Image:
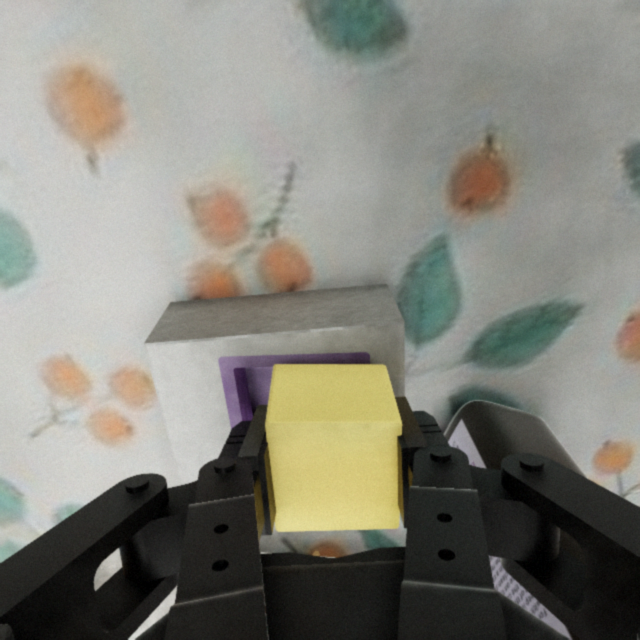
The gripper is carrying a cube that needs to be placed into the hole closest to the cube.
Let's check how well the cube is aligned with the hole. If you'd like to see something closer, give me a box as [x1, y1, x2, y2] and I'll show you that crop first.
[80, 270, 450, 640]
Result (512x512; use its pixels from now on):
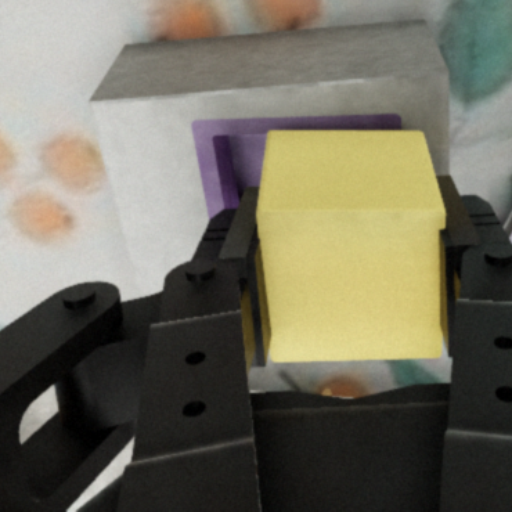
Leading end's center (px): (349, 197)
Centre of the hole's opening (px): (306, 203)
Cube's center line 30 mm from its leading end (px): (352, 277)
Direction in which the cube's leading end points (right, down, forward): [0.00, -0.35, 0.94]
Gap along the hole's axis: 3.3 mm
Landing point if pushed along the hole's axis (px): (348, 189)
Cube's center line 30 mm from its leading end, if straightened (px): (358, 286)
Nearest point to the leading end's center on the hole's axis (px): (306, 211)
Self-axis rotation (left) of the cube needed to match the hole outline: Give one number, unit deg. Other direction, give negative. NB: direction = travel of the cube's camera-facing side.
1
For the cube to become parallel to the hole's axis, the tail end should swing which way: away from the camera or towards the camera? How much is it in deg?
Away, 4°
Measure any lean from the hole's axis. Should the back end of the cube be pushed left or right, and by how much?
Right, 2°
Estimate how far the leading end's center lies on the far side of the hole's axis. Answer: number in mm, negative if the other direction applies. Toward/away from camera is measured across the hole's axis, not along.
-3.4
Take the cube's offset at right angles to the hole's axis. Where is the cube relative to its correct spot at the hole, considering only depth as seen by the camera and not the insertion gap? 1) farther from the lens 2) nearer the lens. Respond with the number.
2
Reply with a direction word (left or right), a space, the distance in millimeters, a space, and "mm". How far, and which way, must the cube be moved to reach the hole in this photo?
left 10.6 mm
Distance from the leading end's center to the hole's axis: 11.1 mm
